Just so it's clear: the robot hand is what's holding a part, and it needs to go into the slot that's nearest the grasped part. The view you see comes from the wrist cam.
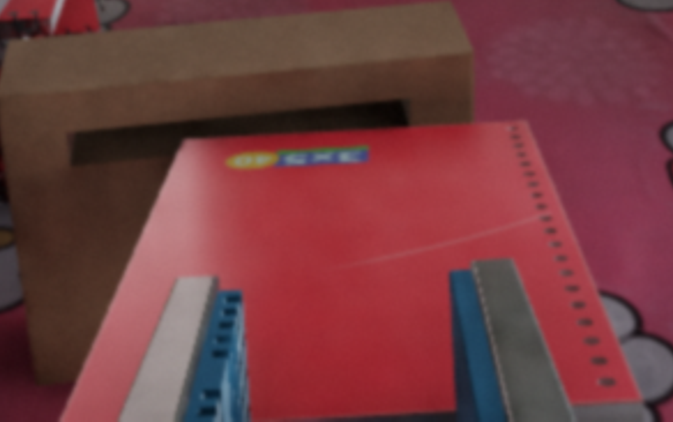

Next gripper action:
Tilt the part's rear end 6° right and 14° away from the camera, pivoting on its leading end. Shift the part 26.4 mm left and 2.9 mm away from the camera. Then push it straight in.
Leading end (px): (355, 141)
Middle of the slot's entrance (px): (242, 132)
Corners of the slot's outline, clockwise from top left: (65, 132), (410, 98), (411, 131), (70, 166)
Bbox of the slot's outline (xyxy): [65, 98, 411, 166]
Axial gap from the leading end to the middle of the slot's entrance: 18.6 mm
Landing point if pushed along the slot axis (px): (346, 102)
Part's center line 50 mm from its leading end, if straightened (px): (387, 273)
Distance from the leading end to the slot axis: 26.5 mm
